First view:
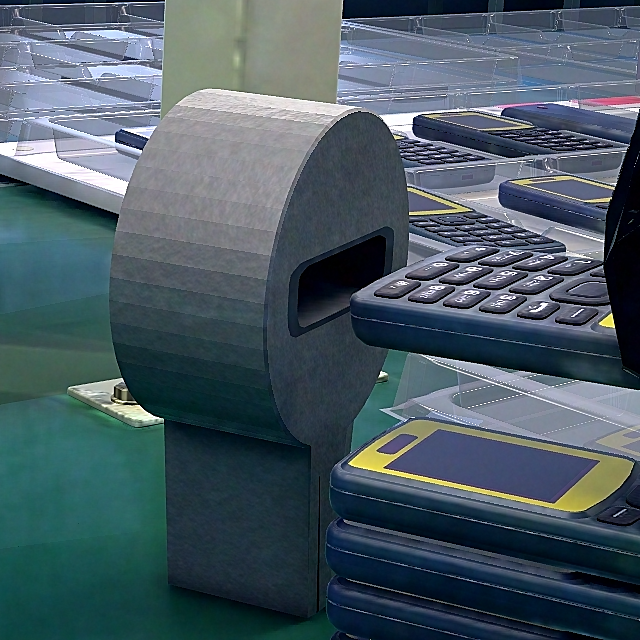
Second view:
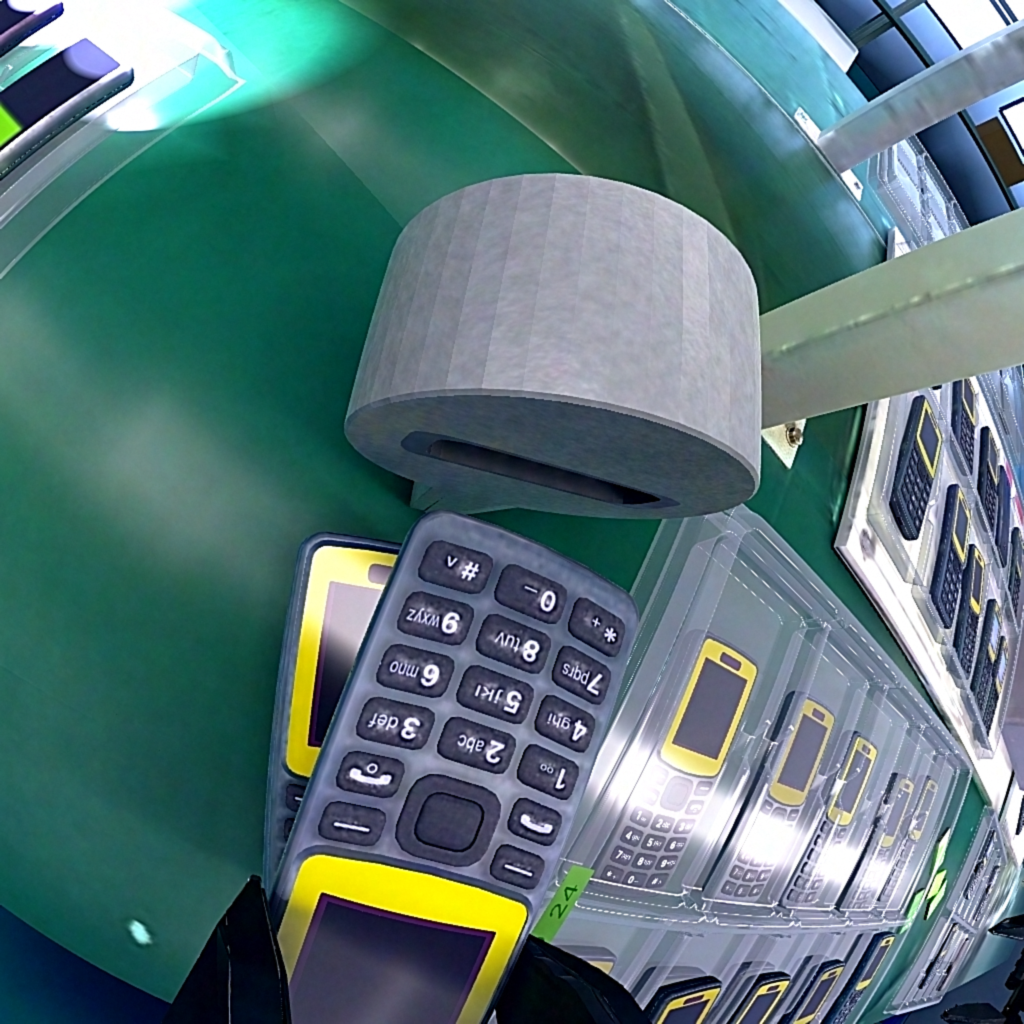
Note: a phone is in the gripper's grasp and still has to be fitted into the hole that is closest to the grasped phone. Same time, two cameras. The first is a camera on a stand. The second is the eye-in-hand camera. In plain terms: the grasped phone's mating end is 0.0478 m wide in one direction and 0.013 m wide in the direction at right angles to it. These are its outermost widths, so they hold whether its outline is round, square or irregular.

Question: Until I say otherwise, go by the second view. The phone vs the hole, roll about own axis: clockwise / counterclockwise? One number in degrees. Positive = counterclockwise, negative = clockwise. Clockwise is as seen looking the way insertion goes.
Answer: 6.6
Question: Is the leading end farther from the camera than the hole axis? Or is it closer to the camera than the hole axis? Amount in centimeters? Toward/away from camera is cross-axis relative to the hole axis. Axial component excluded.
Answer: closer, 0.01 cm
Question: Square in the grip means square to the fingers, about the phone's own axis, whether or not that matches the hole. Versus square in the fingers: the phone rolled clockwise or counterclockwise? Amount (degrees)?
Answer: counterclockwise, 9.2°
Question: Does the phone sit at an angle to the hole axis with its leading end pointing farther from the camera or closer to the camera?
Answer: farther
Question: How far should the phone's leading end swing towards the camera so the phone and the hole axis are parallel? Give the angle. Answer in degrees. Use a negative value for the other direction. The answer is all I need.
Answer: 11.4
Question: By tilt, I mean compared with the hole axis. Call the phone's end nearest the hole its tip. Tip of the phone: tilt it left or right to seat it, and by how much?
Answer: Left by 10.6°
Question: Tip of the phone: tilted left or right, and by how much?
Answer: Right by 10.6°
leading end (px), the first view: (399, 289)
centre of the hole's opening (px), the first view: (343, 279)
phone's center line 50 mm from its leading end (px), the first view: (582, 315)
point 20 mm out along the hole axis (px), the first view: (421, 292)
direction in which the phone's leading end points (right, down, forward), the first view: [-0.77, -0.12, 0.63]
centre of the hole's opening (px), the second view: (548, 476)
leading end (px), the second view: (538, 548)
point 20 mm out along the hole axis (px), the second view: (534, 577)
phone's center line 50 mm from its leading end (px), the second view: (447, 797)
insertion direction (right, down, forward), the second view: [0.15, -0.97, 0.17]
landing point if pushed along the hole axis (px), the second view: (548, 476)
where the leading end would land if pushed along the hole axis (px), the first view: (343, 279)
